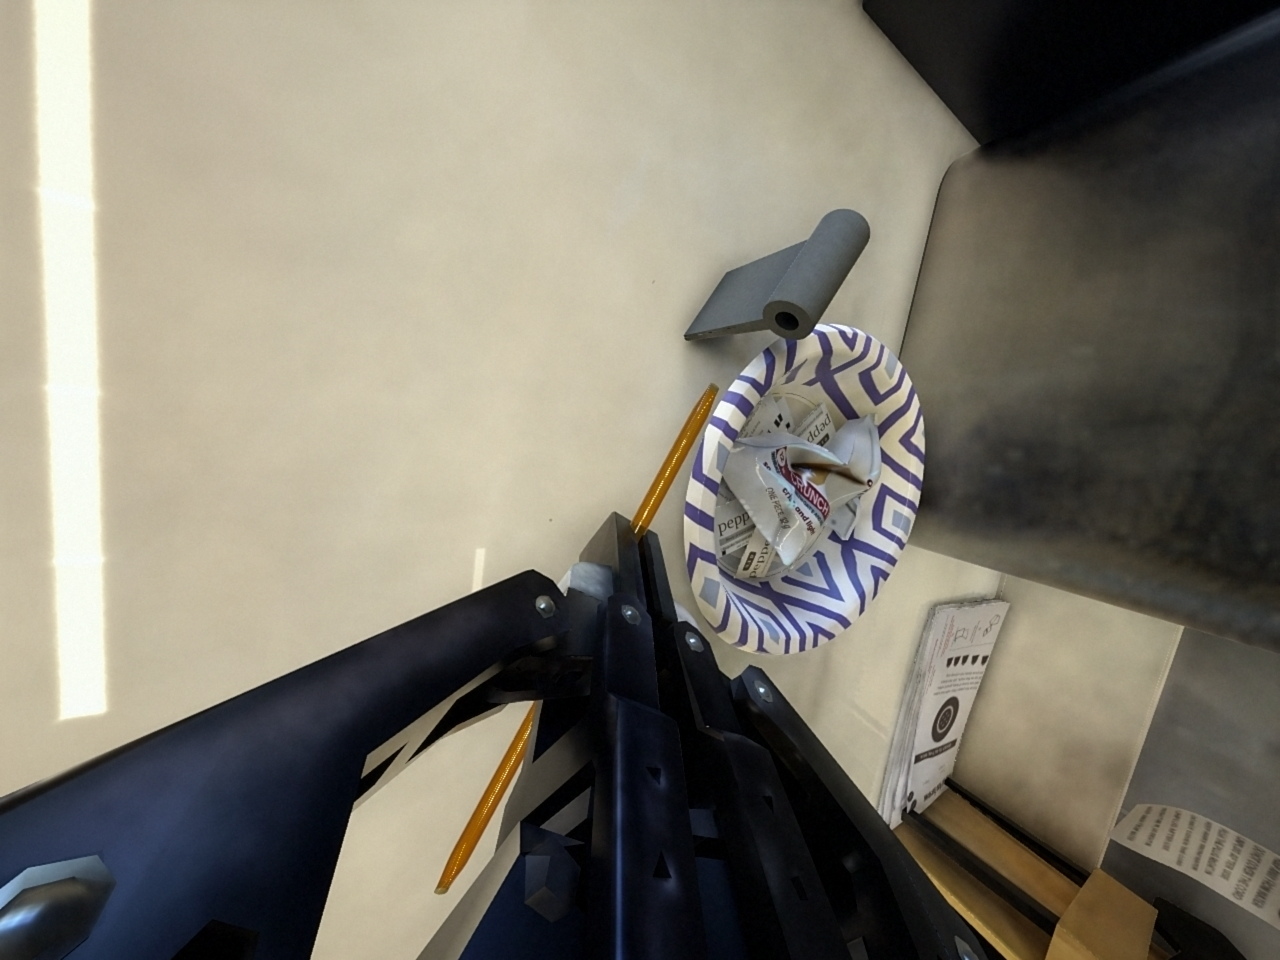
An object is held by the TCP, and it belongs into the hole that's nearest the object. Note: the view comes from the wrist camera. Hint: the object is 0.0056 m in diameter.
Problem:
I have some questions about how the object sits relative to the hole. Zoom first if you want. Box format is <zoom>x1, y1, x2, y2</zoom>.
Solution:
<zoom>620, 280, 810, 470</zoom>
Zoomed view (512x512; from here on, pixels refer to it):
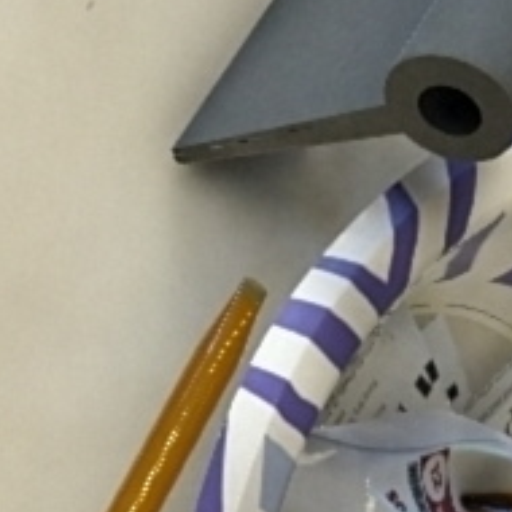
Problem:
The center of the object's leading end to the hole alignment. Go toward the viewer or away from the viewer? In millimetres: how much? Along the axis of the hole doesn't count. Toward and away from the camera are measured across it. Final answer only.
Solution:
toward, 5.8 mm
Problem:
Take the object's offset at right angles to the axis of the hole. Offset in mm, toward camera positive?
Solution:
-5.8 mm
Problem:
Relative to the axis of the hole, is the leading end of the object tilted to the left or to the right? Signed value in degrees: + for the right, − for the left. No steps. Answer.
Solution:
-4
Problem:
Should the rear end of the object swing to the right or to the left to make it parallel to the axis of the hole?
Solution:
left
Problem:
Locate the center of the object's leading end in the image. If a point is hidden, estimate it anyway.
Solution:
(256, 284)
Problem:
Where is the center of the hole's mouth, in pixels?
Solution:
(449, 111)
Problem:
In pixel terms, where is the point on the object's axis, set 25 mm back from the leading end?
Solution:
(156, 468)
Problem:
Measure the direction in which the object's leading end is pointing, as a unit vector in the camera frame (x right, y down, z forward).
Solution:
[0.48, -0.87, 0.07]
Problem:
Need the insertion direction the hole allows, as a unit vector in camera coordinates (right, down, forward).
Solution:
[0.55, -0.83, 0.12]
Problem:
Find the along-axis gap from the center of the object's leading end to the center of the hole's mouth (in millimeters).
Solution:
27.4 mm
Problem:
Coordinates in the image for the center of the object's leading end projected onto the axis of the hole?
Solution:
(326, 301)
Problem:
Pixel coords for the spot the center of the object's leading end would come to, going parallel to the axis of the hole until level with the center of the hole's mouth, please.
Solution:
(373, 104)
